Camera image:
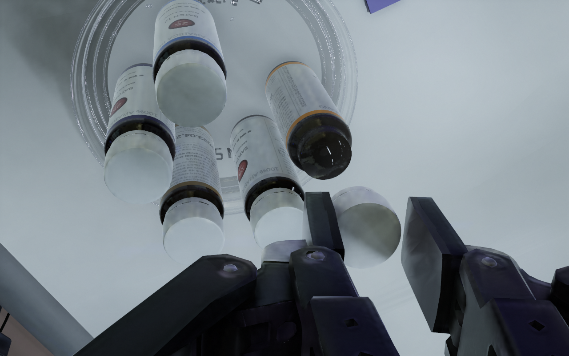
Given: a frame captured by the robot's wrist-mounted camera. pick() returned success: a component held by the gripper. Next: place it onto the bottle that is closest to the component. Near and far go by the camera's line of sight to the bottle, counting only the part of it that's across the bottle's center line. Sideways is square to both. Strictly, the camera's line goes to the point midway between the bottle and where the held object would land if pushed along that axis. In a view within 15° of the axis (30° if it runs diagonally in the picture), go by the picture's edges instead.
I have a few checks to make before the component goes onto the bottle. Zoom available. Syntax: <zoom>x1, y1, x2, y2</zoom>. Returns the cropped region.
<zoom>230, 110, 430, 310</zoom>
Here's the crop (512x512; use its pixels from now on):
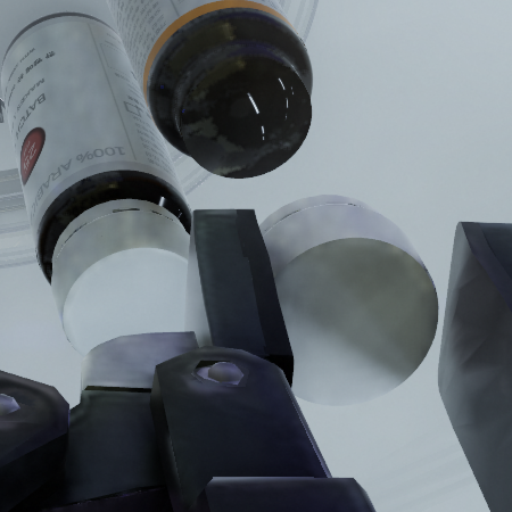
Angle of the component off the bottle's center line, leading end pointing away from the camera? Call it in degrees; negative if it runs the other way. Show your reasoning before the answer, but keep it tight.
Leading end at (320, 274)
10 mm back along its center line: (340, 310)
If it were straight, that would be at (344, 322)
The difference has a component of 12.0 px toward the camera
At about 6.82 px/mm, that's 12.0 / 6.82 = 1.8 mm
Its back end leans asin(1.8 / 10) = 10° that way, so its leading end points away from the camera
So: 10
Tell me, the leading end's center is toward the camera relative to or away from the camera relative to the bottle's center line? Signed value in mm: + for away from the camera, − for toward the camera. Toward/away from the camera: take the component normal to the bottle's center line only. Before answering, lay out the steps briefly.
Leading end at (320, 274), bottle at (247, 121)
Gap along the axis ≈ 32.4 mm
Pushed straight on, it lands at (255, 144)
Its miss has a component of 24.2 px away from the camera
Scale that way ≈ 6.17 px/mm
Offset = 24.2 / 6.17 = 3.9 mm
So: 3.9
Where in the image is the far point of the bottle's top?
(272, 171)
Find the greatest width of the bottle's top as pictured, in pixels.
135
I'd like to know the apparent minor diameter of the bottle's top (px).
112
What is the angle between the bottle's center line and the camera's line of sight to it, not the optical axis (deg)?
32
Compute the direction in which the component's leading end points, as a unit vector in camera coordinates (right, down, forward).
[-0.11, -0.35, 0.93]
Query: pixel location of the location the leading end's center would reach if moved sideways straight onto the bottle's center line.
(311, 249)
